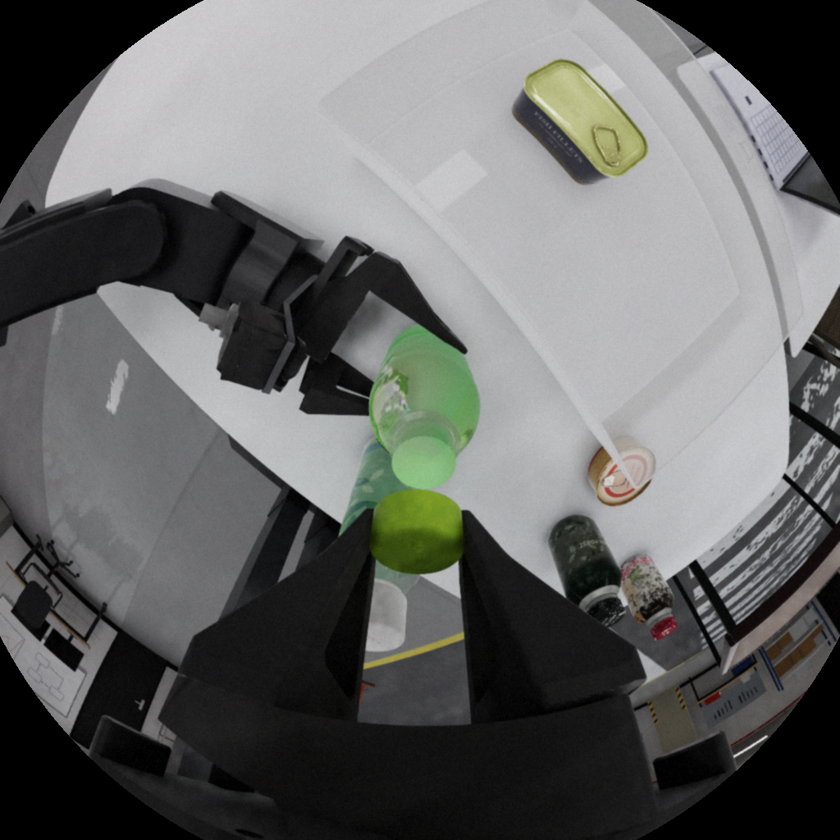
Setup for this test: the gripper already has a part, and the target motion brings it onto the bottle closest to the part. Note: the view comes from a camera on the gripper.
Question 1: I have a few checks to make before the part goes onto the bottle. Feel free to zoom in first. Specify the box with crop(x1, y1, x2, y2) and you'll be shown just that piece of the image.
crop(320, 350, 520, 550)
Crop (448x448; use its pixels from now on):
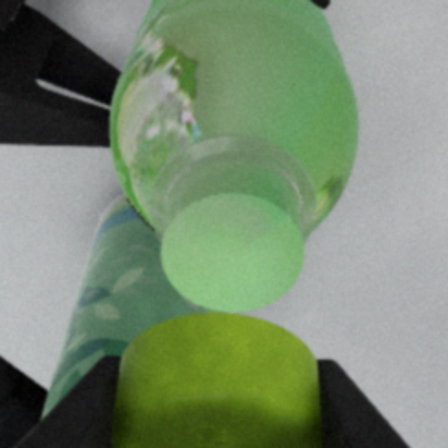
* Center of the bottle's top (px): [232, 256]
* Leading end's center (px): [219, 380]
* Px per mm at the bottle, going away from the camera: 4.7
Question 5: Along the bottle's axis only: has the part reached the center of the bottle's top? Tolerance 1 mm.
No
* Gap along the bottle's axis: 0.0272 m
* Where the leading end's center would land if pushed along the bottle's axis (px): [221, 275]
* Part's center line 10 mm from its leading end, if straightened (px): [217, 429]
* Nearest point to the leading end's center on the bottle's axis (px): [232, 360]
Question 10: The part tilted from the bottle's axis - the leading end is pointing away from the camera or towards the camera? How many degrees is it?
8 degrees towards
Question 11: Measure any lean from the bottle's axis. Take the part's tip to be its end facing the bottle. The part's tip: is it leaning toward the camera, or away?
toward
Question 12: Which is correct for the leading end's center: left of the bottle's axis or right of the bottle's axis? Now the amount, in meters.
0.0020 m left
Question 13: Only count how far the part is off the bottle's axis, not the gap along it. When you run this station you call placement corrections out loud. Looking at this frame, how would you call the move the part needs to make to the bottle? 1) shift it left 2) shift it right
2
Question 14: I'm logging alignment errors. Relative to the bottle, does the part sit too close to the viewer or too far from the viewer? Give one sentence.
It sits too far from the viewer.
